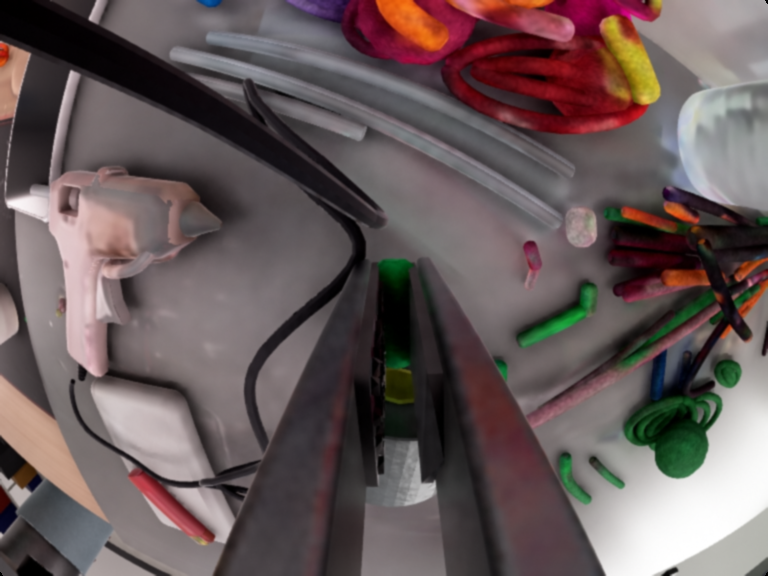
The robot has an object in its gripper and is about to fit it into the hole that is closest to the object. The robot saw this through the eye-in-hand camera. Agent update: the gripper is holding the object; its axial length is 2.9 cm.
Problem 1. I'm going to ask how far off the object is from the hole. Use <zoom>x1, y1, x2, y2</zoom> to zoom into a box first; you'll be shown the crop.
<zoom>240, 230, 530, 520</zoom>
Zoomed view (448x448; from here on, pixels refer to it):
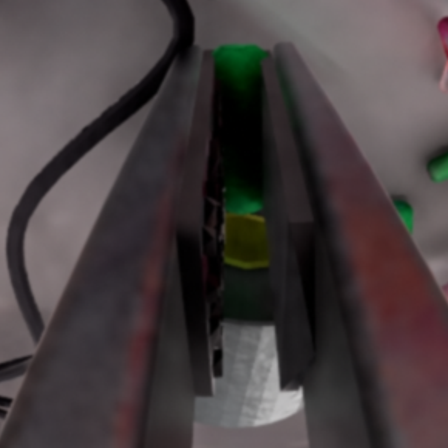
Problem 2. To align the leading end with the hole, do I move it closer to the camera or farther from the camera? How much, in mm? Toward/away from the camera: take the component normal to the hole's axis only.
farther, 7 mm
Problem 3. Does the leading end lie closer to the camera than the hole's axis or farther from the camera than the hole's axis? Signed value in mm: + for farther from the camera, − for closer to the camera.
-7
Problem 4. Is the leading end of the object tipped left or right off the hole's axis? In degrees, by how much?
right, 10 deg
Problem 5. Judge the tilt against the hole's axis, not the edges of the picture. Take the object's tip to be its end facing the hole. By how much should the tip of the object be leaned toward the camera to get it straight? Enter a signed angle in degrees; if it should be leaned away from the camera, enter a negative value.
-6°
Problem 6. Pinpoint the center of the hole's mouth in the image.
(243, 237)
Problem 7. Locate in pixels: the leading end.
(242, 207)
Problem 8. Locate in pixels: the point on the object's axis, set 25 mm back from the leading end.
(238, 67)
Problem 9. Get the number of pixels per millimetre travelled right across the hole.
5.0
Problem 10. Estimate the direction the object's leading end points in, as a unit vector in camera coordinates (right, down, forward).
[0.03, 0.98, 0.17]
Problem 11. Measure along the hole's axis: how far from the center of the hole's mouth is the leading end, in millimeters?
11 mm
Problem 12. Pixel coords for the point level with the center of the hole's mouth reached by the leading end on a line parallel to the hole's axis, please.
(233, 257)
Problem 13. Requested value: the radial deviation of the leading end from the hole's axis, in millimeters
7 mm
